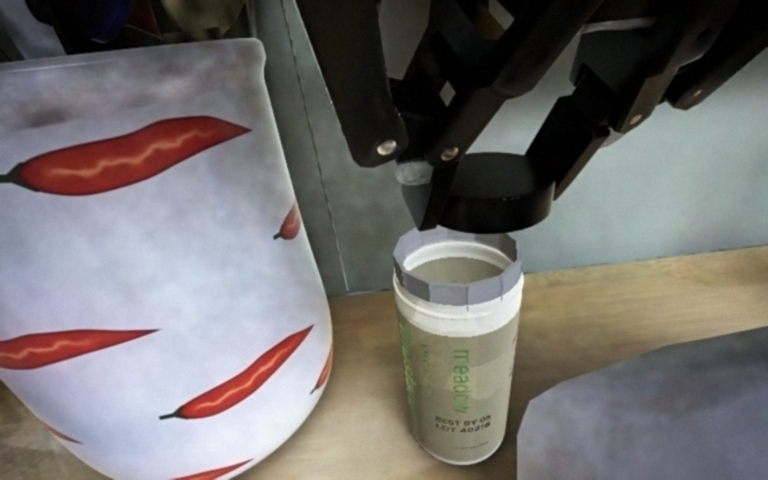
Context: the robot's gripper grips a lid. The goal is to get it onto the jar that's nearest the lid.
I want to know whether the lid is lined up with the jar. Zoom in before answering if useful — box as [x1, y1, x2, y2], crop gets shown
[280, 90, 550, 360]
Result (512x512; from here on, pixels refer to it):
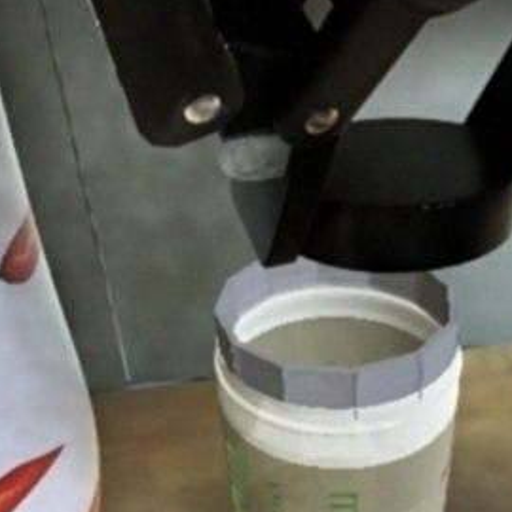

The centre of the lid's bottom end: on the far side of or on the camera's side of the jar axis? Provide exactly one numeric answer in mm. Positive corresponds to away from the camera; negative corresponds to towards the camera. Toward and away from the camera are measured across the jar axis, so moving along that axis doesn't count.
+27

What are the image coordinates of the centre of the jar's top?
(332, 298)

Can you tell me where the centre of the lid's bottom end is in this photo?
(385, 214)

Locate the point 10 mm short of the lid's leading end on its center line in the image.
(388, 170)

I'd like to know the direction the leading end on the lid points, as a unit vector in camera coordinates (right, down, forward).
[0.10, 0.85, 0.52]

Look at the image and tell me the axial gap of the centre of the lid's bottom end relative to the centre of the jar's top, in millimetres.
4 mm

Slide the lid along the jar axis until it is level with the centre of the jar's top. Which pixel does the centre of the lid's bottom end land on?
(385, 230)

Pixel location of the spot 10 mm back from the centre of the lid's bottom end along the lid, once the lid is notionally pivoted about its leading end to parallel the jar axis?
(386, 170)
